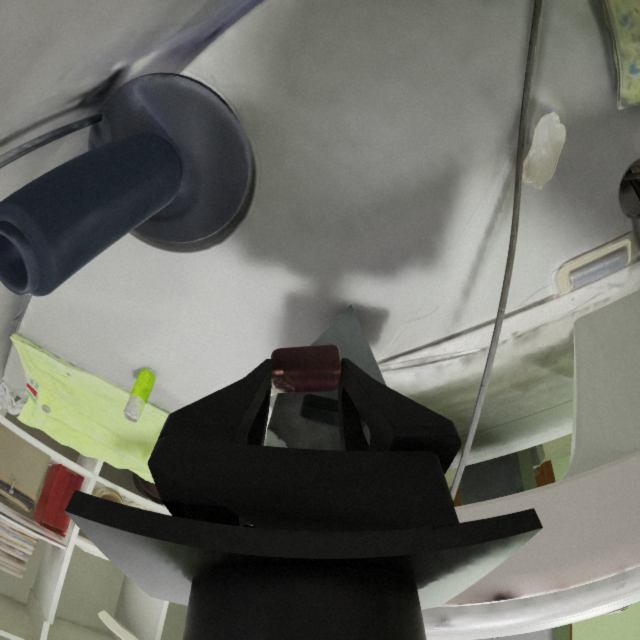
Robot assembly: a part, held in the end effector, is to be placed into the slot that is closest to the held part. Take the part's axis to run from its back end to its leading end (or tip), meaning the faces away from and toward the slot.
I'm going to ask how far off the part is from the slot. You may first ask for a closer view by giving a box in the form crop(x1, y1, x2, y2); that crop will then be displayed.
crop(200, 240, 410, 450)
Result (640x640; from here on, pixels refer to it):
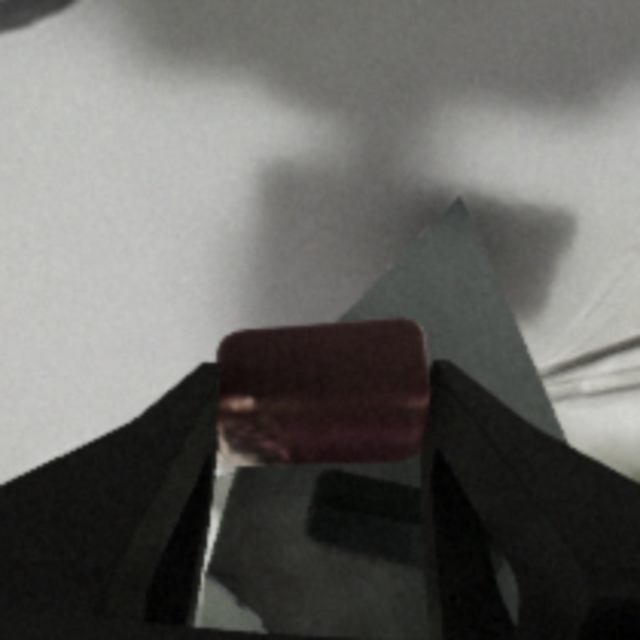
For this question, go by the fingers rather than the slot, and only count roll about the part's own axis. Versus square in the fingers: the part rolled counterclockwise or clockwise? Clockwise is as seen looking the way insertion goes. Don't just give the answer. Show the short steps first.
Across its leading end, its midline runs from x=225, y=434 to x=416, y=424
Square in the fingers, that would run from x=226, y=427 to x=416, y=430
So it's rolled about 4° counterclockwise
Answer: Counterclockwise
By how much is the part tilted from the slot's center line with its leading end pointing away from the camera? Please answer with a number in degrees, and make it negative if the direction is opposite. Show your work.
Leading end at x=320, y=429
20 mm back along its center line: x=311, y=368
If it were straight, that would be at x=336, y=354
The difference has a component of 18.5 px toward the camera
At about 5.34 px/mm, that's 18.5 / 5.34 = 3.5 mm
Its back end leans asin(3.5 / 20) = 10° that way, so its leading end points away from the camera
Answer: +10
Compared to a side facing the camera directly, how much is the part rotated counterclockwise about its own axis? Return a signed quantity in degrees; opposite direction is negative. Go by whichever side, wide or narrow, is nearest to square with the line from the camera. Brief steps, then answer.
Across its leading end, its midline runs from x=225, y=434 to x=416, y=424
Square to the camera, that would run from x=225, y=442 to x=414, y=415
So it's rolled about 6° clockwise
Answer: -6
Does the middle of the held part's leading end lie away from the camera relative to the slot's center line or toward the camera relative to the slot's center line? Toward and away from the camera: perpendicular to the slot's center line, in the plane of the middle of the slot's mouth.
Away
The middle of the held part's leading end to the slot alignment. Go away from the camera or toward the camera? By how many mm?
Toward, 4.3 mm
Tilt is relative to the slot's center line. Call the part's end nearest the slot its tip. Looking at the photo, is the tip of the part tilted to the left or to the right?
To the right.
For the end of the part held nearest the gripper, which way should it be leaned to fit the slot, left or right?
right
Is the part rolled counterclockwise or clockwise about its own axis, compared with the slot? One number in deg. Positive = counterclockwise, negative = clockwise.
+13
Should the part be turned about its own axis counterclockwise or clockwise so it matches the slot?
Clockwise
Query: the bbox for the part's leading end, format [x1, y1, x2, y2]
[224, 386, 419, 473]
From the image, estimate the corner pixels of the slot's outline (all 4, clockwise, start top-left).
x=319, y=464, x=507, y=505, x=499, y=586, x=299, y=543
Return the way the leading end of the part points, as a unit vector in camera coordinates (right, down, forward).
[0.03, 0.60, 0.80]
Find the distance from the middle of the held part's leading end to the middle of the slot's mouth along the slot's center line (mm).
14.1 mm
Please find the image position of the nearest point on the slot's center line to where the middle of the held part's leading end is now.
x=423, y=483
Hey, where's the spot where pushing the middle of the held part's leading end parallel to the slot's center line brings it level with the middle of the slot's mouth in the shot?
x=311, y=474
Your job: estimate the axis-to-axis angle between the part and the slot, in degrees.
13°
